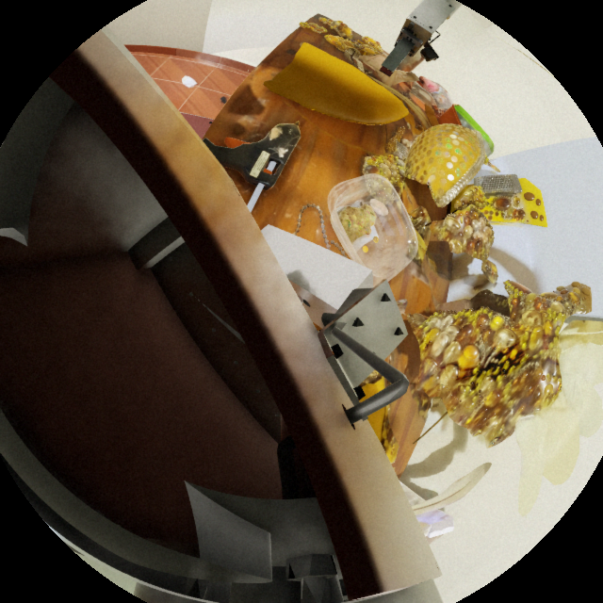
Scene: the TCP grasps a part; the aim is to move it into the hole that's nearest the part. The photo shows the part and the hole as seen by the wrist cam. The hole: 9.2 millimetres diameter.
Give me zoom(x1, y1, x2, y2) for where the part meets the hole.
zoom(250, 250, 350, 350)
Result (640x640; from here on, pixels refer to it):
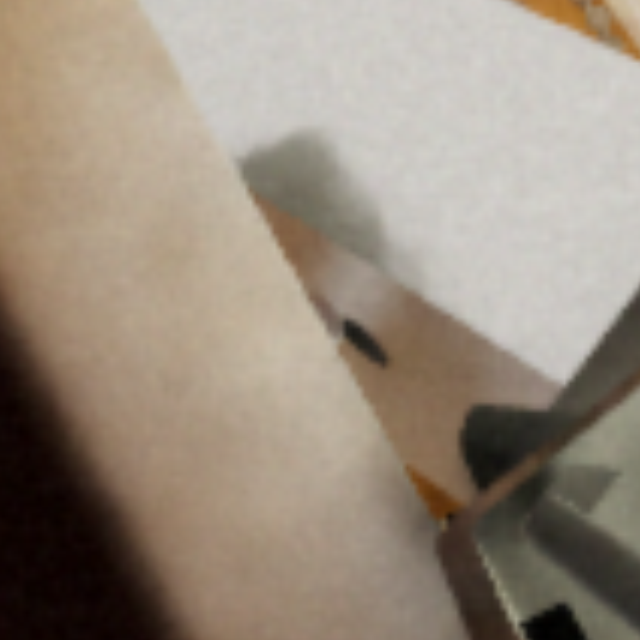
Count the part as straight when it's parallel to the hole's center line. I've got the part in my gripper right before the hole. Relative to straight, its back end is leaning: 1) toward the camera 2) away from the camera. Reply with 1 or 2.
1
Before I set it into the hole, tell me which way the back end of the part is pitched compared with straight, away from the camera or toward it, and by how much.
Toward the camera by 13°
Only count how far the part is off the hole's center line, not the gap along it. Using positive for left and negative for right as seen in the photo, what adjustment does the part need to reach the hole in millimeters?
-5.5 mm
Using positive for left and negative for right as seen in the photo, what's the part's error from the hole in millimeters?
+5.5 mm
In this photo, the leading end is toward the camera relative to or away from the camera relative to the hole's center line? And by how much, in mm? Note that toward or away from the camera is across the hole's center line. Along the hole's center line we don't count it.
Can't tell exactly from this view: somewhere between 3.0 mm toward and 9.0 mm away. I'd look again from closer, or from another side.
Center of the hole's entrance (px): [361, 340]
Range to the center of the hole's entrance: 18.7 cm
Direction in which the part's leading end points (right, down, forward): [0.71, -0.53, 0.46]
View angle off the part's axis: 62°
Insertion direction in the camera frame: [0.67, -0.70, 0.25]
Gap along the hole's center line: 1.3 mm
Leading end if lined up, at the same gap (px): [355, 347]
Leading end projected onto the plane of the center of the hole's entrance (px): [331, 308]
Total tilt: 16°
